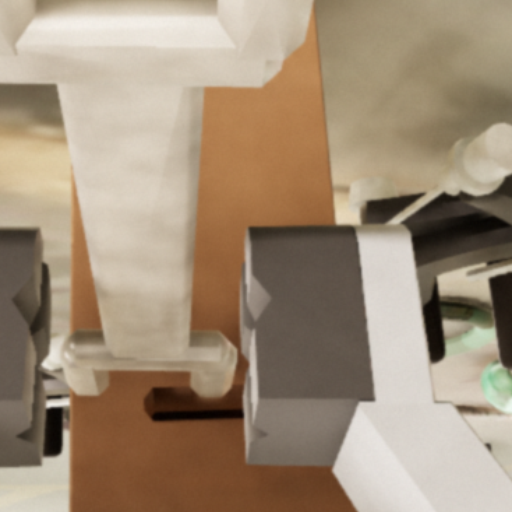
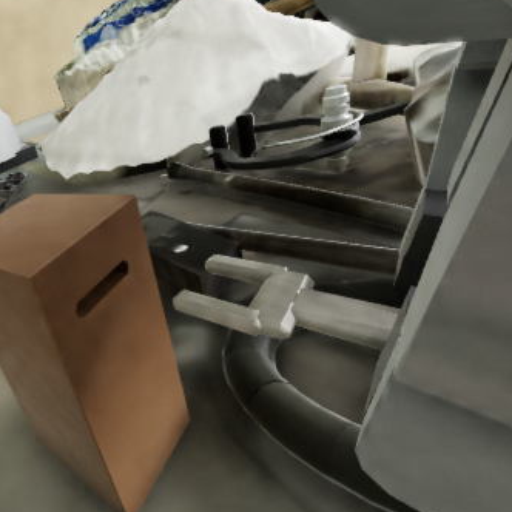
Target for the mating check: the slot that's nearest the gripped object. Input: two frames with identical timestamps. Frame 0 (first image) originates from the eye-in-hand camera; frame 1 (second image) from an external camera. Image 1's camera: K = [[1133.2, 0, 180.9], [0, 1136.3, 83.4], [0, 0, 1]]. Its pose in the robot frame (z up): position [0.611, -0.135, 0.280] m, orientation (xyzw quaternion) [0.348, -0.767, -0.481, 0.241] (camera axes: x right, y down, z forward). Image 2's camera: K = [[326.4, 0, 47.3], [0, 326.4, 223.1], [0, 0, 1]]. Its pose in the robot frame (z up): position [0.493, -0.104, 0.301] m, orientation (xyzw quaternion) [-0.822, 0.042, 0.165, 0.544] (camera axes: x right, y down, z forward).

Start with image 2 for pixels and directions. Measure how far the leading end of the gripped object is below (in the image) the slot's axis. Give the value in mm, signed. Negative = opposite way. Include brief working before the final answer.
Leading end at (192, 279), slot at (104, 287)
Gap along the axis ≈ 17.9 mm
Pushed straight in, it lands at (125, 265)
Its miss has a component of 25.9 px toward the top of the picture
Scale that way ≈ 3.97 px/mm
Offset = 25.9 / 3.97 = 6.5 mm
=> -6.5
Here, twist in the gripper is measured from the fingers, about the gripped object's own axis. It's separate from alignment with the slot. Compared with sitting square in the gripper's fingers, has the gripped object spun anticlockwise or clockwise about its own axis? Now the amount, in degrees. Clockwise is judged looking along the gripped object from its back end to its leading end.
Clockwise, 1 degree
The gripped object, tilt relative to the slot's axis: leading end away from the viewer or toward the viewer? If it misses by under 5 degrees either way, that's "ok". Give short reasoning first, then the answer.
If it were straight, the gripped object would be seen about 66° from end-on
It's seen about 67° from end-on
Its back end leans 67 - 66 = 1° away from the viewer, so its leading end points toward the viewer
=> ok
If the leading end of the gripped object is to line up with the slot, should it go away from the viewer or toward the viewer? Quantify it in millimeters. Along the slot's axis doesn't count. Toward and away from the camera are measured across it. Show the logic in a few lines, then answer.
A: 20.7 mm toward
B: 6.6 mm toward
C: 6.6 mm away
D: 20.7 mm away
Leading end at (192, 279), slot at (104, 287)
Gap along the axis ≈ 17.9 mm
Pushed straight in, it lands at (125, 265)
Its miss has a component of 15.8 px away from the viewer
Scale that way ≈ 2.41 px/mm
Offset = 15.8 / 2.41 = 6.6 mm
=> B
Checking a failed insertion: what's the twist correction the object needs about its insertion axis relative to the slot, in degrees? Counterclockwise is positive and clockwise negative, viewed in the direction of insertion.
3°
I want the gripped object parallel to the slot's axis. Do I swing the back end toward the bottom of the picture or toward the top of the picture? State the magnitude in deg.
Up, 2 degrees
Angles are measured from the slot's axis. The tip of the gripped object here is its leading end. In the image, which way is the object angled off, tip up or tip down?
Tip up
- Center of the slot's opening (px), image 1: (219, 401)
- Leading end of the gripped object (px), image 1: (150, 383)
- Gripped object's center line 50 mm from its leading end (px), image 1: (141, 246)
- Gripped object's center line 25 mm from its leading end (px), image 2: (344, 317)
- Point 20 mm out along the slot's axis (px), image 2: (182, 309)
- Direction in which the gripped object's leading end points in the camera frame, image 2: [-0.66, -0.12, 0.74]
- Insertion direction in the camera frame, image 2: [-0.65, -0.07, 0.76]
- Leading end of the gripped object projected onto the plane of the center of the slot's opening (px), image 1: (152, 407)
